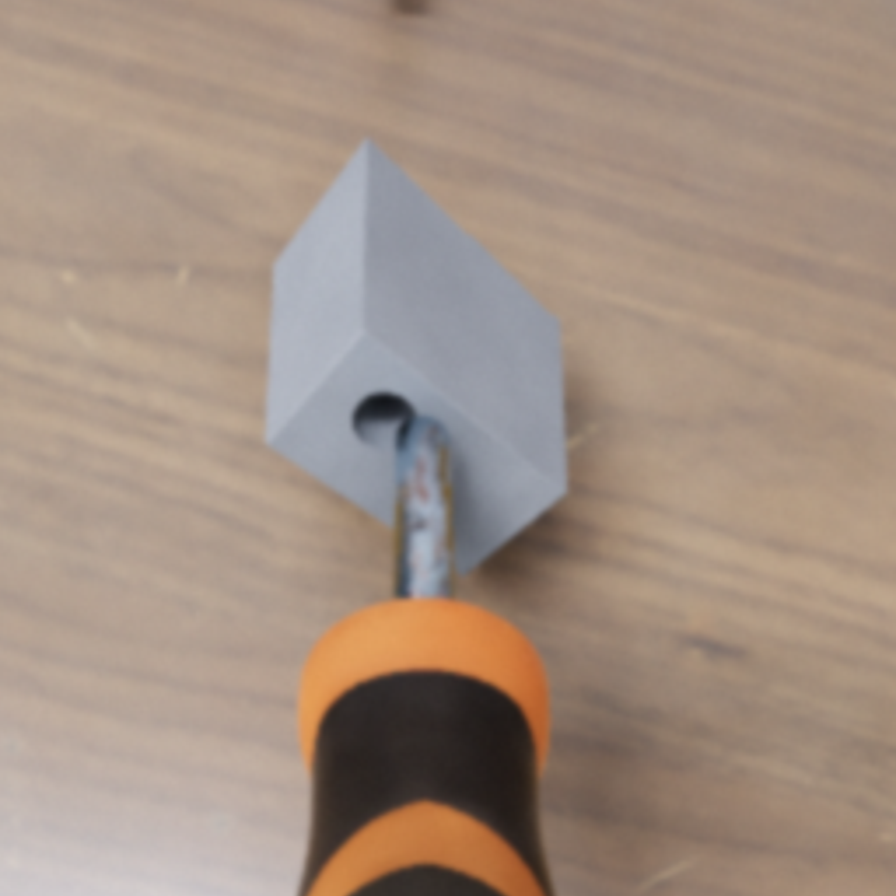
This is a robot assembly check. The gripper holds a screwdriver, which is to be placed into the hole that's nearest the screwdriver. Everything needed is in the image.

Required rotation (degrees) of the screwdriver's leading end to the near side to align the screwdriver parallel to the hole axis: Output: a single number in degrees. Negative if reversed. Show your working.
Leading end at (422, 442)
50 mm back along its center line: (425, 699)
If it were straight, that would be at (422, 736)
The difference has a component of 33.7 px to the near side
At about 4.57 px/mm, that's 33.7 / 4.57 = 7.4 mm
Its rear end leans asin(7.4 / 50) = 9° that way, so its leading end points to the far side
So: 9
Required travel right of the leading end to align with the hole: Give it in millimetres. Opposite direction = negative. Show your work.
Leading end at (422, 442), hole at (385, 422)
Gap along the axis ≈ 1.8 mm
Pushed straight in, it lands at (422, 432)
Its miss has a component of 37.4 px right
Scale that way ≈ 6.76 px/mm
Offset = 37.4 / 6.76 = 5.5 mm
So: -5.5
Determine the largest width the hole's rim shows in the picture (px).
66
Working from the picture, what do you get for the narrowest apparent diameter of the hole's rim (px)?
57
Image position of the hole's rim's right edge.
(418, 423)
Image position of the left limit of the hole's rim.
(352, 421)
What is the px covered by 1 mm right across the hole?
6.8
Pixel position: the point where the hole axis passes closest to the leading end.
(385, 432)
